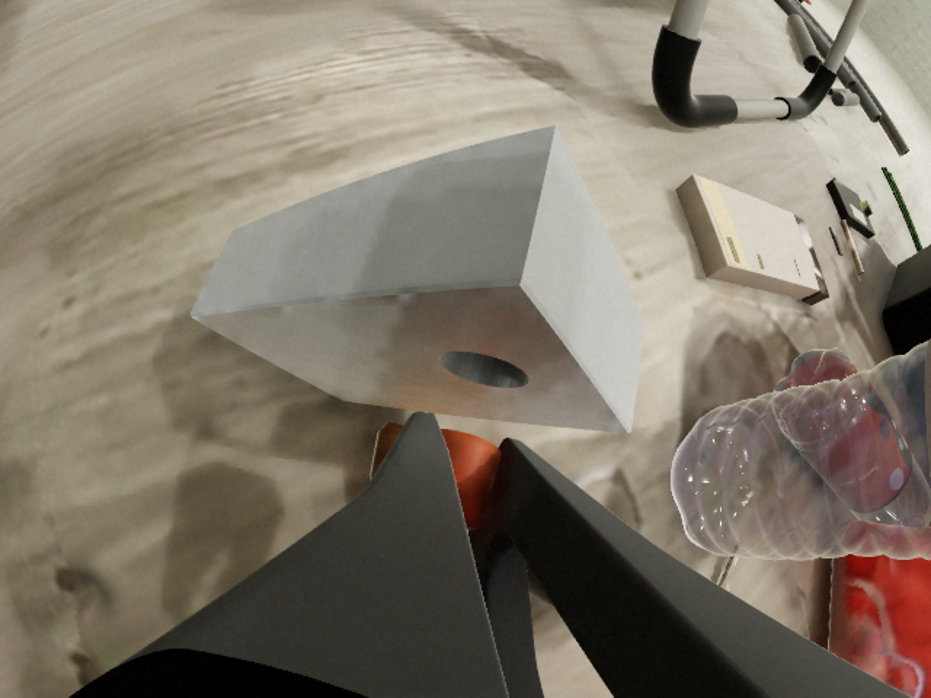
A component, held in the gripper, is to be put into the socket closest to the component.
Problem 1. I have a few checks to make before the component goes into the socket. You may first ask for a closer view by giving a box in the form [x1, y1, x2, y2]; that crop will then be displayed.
[390, 250, 600, 460]
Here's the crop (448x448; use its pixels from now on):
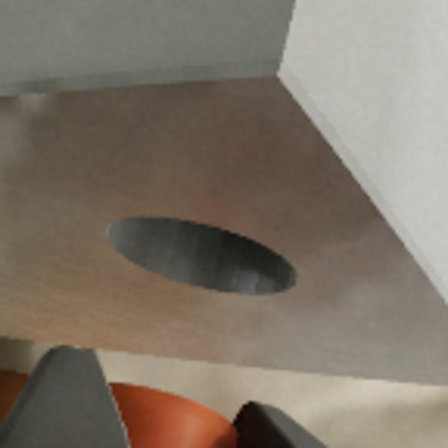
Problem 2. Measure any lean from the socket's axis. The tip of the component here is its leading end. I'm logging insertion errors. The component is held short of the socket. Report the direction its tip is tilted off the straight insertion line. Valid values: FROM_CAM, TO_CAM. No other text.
FROM_CAM
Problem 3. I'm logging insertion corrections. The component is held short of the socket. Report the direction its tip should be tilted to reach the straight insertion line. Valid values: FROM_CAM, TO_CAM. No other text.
TO_CAM
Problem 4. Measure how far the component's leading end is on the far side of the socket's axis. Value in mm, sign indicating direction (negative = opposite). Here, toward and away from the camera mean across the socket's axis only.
2.6
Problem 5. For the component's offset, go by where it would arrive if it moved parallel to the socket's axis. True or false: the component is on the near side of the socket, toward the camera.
False
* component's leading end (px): (158, 407)
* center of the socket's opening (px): (200, 258)
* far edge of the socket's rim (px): (193, 286)
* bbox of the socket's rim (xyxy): [104, 216, 298, 294]
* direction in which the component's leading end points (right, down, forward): [0.25, -0.87, 0.42]
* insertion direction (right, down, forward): [0.25, -0.90, 0.35]
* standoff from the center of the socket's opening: 11.2 mm
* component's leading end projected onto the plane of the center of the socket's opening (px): (195, 268)
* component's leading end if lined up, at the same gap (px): (162, 402)
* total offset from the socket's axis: 2.6 mm
